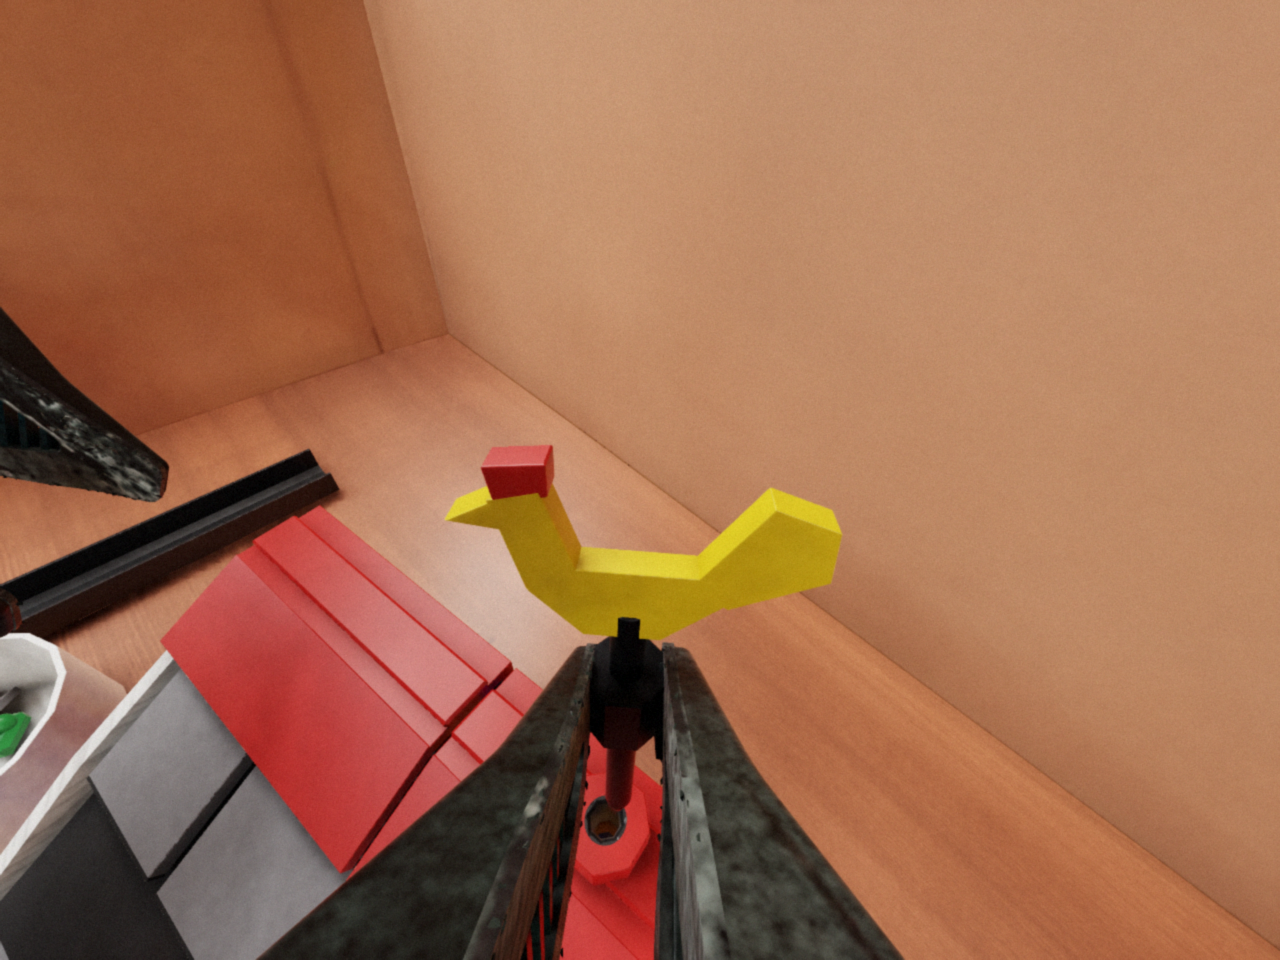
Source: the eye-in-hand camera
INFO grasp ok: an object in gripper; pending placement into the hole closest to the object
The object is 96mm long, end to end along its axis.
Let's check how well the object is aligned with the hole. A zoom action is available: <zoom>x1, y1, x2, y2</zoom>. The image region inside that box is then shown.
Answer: <zoom>540, 720, 680, 860</zoom>
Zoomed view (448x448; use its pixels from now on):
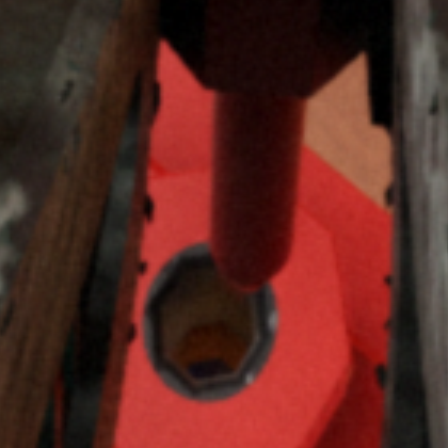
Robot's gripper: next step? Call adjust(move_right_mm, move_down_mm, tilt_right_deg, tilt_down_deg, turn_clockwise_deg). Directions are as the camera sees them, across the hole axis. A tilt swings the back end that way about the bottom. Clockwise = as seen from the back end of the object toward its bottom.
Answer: adjust(-2.9, -0.6, 0, 9, 0)
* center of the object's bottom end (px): [248, 273]
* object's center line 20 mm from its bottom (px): [257, 140]
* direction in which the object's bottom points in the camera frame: [-0.05, 0.81, 0.58]
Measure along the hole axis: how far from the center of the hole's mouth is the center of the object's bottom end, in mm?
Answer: Unclear when looking along the axis: roughly 4 to 21 mm. A look from the side would help.
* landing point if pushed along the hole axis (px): [245, 328]
